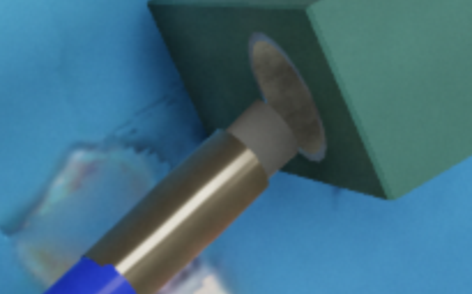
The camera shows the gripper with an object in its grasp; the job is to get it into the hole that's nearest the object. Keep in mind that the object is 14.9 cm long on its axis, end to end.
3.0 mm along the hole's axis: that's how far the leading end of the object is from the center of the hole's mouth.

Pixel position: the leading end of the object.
(276, 126)
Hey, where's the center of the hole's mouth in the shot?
(286, 97)
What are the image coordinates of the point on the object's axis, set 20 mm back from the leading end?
(157, 238)
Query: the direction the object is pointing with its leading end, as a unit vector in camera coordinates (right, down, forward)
[0.69, -0.64, 0.33]
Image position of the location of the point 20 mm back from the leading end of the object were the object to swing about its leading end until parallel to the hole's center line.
(131, 206)
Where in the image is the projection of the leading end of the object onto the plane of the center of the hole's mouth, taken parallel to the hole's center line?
(297, 115)
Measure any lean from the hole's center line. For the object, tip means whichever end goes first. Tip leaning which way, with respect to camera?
Away from the camera.
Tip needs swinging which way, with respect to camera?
Toward the camera.
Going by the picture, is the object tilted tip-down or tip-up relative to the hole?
tip-up
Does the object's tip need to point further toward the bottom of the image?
Yes
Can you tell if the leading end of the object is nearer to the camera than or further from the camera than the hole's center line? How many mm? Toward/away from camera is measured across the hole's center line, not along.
nearer, 0.5 mm
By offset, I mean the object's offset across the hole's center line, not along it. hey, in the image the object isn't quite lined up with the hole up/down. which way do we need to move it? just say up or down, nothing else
up
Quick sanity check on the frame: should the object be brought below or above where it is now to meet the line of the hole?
Above
